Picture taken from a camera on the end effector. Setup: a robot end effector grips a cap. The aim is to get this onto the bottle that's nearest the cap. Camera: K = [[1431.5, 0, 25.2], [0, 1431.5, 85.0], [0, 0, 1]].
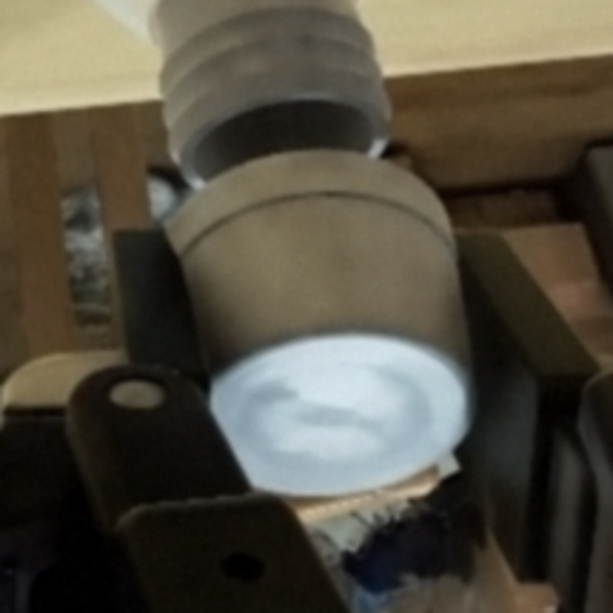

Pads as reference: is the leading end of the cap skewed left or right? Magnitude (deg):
0°

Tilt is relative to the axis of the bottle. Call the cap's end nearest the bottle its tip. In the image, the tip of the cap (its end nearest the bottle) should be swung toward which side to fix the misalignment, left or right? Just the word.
left

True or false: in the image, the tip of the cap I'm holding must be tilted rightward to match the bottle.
False

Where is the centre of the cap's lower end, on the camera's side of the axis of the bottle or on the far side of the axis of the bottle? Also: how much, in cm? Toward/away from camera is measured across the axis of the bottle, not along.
far side, 0.1 cm

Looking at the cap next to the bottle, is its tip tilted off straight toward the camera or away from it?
Its tip is tilted off away from the camera.

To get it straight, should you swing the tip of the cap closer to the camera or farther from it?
closer

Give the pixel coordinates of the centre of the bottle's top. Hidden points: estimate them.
[283, 150]

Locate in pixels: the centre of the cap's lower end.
[303, 250]

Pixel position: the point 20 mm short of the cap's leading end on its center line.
[328, 394]

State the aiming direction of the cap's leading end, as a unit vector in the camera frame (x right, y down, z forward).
[0.01, -0.66, 0.75]

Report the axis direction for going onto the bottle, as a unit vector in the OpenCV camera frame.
[-0.08, -0.83, 0.56]

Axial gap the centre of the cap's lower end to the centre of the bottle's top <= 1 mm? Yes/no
no

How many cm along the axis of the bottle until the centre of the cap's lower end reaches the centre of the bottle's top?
1.3 cm

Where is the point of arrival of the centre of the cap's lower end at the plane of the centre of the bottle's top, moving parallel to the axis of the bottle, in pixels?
[283, 154]
